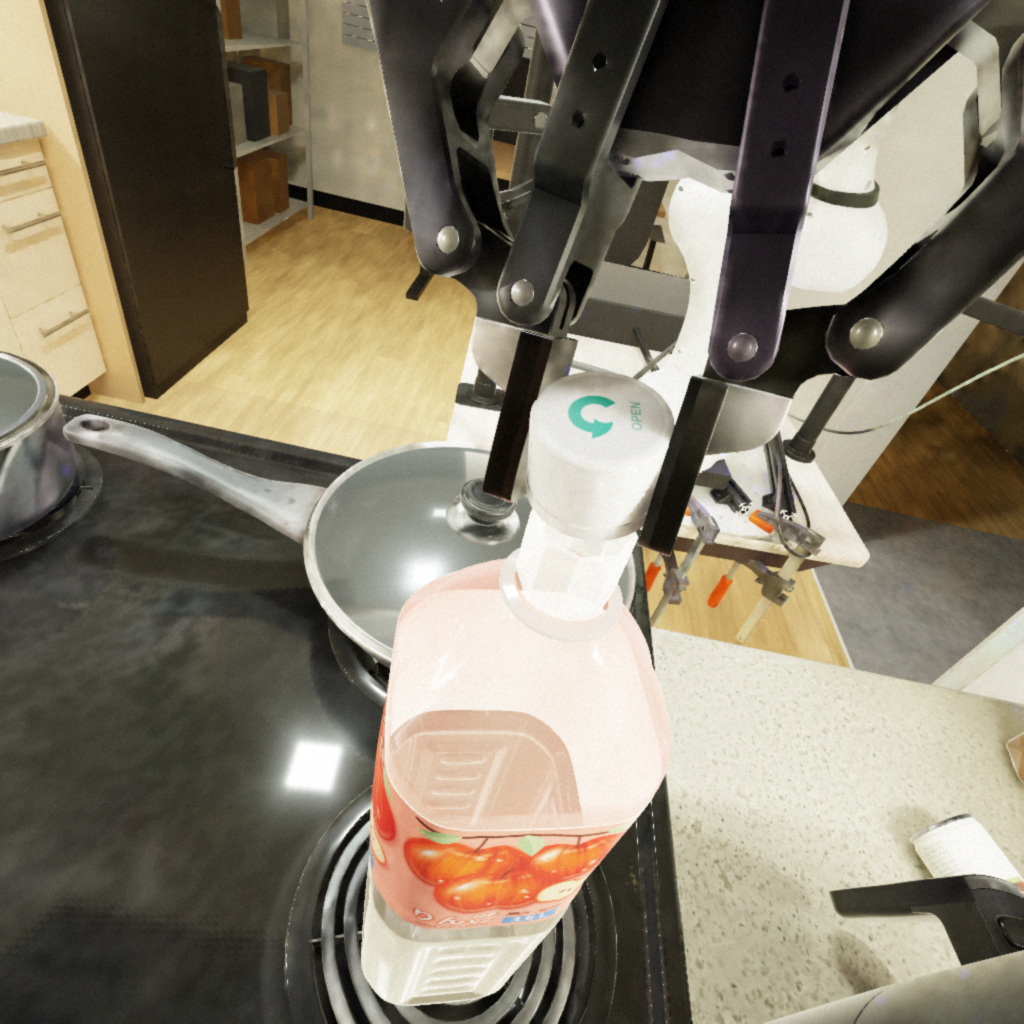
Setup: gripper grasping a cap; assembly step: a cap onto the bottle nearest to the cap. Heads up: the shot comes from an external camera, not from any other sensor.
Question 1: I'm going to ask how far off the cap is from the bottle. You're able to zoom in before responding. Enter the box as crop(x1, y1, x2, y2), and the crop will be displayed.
crop(450, 380, 690, 620)
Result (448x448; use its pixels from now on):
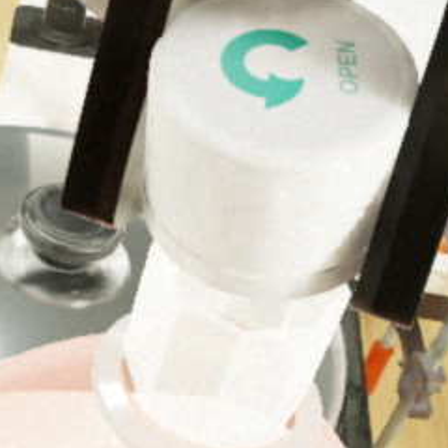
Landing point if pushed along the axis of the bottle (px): (250, 238)
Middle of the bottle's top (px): (250, 266)
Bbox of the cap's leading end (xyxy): [142, 114, 388, 301]
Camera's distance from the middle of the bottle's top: 13.9 cm
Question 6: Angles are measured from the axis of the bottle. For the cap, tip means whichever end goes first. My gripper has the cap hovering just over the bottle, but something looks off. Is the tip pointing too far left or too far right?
Too far right.
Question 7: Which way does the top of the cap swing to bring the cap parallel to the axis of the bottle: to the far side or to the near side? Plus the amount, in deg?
Far side, 13 deg
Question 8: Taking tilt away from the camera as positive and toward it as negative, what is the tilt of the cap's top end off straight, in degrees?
-13°
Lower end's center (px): (264, 201)
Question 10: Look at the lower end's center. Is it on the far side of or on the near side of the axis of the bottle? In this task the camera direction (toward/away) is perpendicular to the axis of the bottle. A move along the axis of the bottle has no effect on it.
Far side
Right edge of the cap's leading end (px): (387, 233)
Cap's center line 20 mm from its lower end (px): (281, 84)
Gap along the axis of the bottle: 6.5 mm
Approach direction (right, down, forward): [-0.19, 0.74, 0.65]
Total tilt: 15 deg
